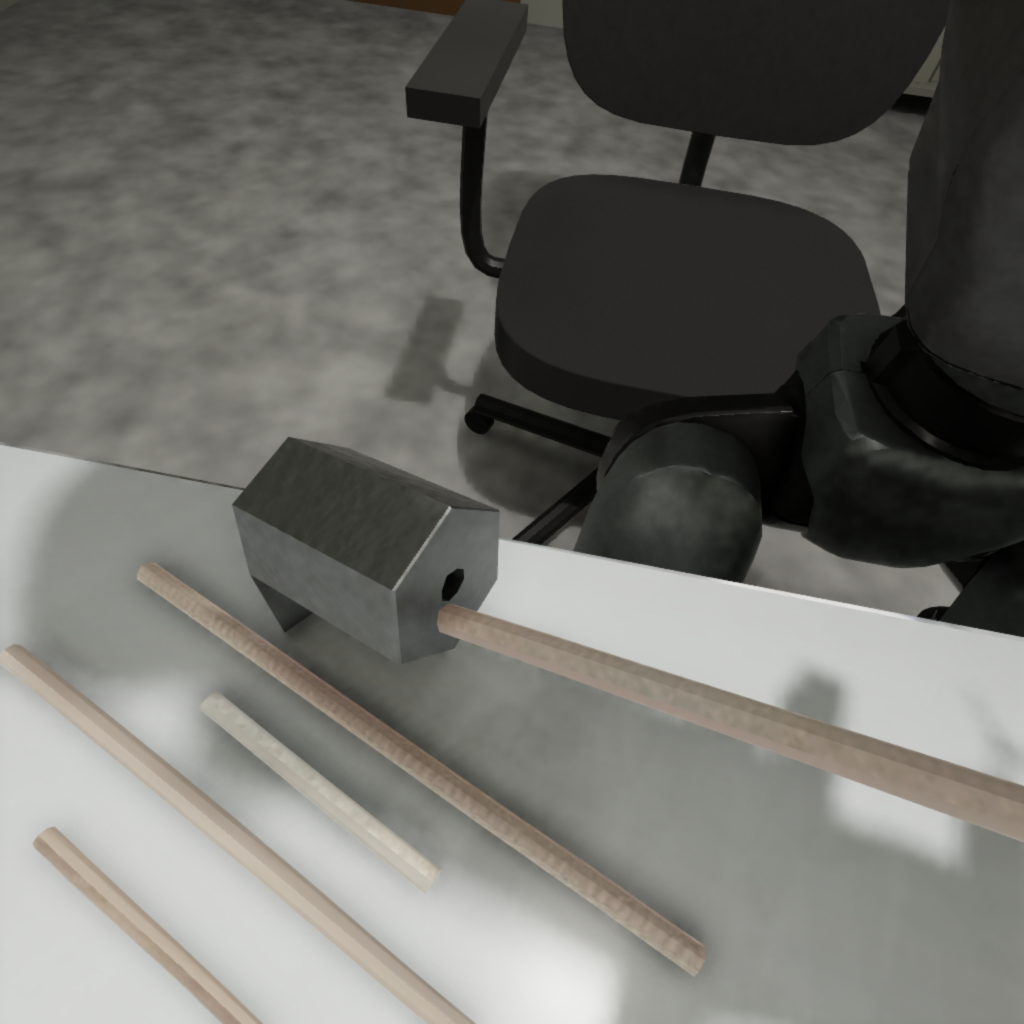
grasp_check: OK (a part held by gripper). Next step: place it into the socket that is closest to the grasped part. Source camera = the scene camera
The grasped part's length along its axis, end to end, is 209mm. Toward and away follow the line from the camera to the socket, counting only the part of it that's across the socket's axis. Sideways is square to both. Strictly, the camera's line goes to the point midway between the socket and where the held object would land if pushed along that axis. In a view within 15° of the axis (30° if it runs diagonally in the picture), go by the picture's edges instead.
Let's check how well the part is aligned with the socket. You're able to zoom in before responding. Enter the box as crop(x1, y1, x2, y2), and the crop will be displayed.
crop(400, 520, 560, 680)
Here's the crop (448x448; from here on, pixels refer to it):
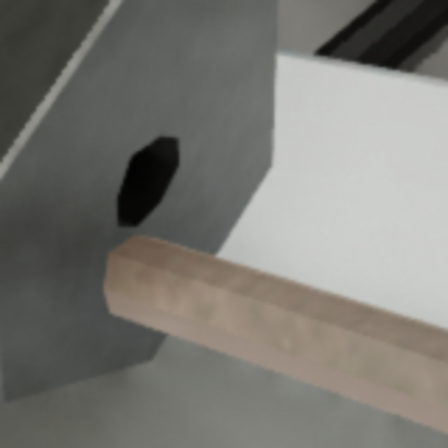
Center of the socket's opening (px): (148,180)
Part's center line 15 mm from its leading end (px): (272,322)
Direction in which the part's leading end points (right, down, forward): [-0.80, -0.14, 0.59]
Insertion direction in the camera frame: [-0.83, -0.34, 0.45]
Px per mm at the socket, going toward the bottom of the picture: 11.9
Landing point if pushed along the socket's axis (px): (97,257)
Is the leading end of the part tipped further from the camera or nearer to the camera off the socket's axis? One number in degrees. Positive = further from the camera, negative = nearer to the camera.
12
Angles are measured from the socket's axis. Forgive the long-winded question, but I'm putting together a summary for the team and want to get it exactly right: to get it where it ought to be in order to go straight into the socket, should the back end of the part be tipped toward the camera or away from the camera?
Away
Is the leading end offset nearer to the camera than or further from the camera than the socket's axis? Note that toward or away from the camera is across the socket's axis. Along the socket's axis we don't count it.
Nearer
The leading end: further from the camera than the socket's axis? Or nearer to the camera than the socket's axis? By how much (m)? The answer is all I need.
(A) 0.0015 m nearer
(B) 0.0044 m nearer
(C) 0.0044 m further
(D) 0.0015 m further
A
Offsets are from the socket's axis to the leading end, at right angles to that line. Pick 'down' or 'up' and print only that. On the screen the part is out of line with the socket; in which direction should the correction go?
up
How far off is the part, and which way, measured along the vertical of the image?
7.6 mm toward the bottom
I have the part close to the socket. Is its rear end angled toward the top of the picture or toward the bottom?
Top
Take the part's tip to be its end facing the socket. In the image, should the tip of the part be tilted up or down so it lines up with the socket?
up
